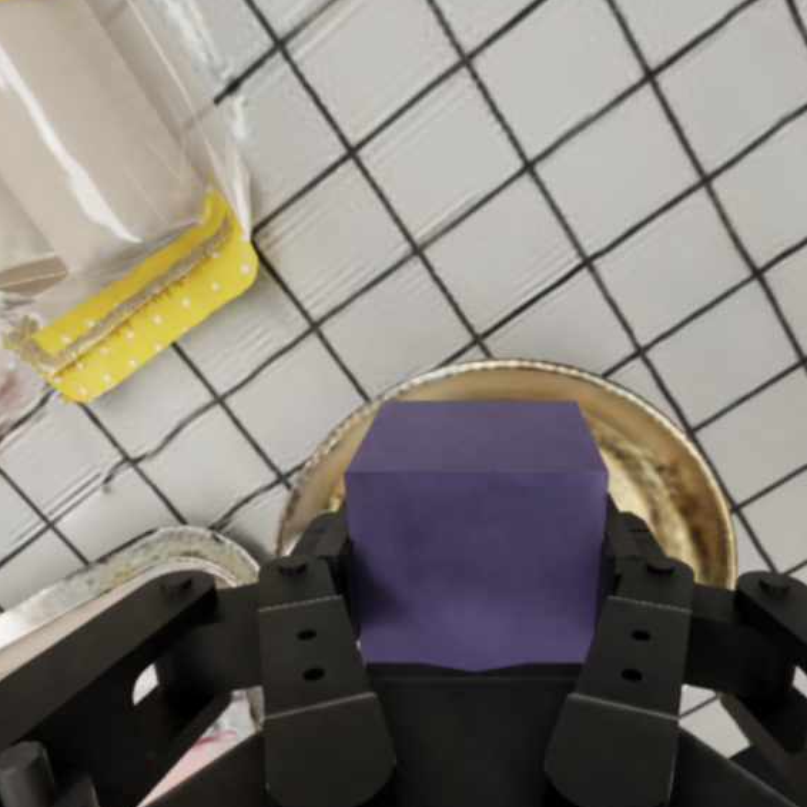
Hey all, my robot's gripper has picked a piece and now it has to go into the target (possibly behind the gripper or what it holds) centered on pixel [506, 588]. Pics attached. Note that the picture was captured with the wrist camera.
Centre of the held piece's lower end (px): [479, 487]
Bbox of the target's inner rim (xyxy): [287, 374, 727, 759]
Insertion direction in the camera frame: [0.01, -0.32, 0.95]
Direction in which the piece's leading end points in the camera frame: [0.00, -0.39, 0.92]
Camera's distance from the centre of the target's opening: 20.0 cm
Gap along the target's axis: 7.0 mm
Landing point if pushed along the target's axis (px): [480, 479]

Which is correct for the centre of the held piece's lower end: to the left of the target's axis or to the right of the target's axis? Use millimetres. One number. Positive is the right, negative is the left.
-7.7

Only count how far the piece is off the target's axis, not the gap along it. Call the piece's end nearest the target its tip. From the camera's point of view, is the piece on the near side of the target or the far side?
The near side.

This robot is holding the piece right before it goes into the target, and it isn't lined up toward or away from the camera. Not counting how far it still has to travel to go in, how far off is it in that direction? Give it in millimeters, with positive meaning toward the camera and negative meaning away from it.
+35.2 mm

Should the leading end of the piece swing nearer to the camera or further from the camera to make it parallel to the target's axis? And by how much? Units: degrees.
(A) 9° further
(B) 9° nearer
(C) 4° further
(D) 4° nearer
C

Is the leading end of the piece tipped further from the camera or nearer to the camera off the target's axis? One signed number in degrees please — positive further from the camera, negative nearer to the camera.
-4
